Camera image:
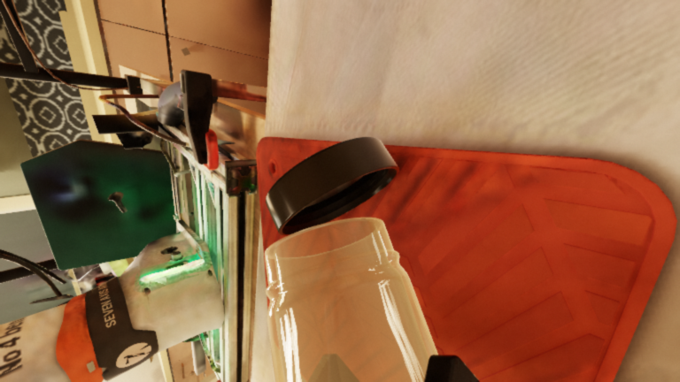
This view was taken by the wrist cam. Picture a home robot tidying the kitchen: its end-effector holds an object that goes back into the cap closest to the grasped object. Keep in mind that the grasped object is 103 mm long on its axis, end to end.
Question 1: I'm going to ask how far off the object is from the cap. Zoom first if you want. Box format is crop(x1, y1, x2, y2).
crop(130, 42, 470, 382)
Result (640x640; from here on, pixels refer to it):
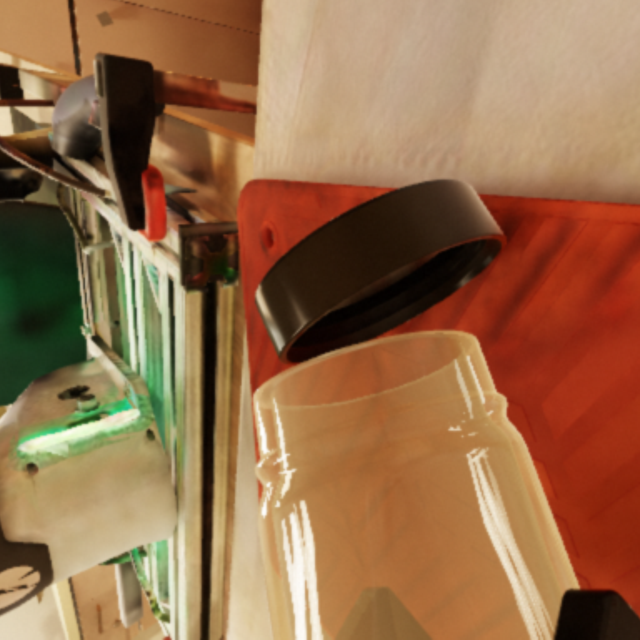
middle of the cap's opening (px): (397, 305)
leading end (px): (369, 375)
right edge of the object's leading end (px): (477, 343)
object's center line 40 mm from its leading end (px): (428, 614)
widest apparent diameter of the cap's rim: 244 px
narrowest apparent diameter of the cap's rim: 48 px
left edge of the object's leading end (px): (262, 407)
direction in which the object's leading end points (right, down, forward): [-0.26, -0.87, 0.41]
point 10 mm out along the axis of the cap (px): (421, 350)
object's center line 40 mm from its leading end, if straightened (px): (473, 580)
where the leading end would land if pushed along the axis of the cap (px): (349, 334)
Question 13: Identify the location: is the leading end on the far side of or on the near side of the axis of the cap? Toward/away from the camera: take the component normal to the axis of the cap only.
far side
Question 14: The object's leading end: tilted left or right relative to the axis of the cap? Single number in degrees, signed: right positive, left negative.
12
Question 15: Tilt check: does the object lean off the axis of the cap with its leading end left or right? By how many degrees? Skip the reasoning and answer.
right, 12°
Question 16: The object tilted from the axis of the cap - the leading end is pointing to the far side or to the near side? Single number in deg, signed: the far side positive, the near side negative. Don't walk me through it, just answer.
10
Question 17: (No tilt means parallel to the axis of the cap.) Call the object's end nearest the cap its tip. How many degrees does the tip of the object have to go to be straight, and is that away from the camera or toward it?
10°, toward the camera
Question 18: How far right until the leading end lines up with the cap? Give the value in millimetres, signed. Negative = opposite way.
11.3
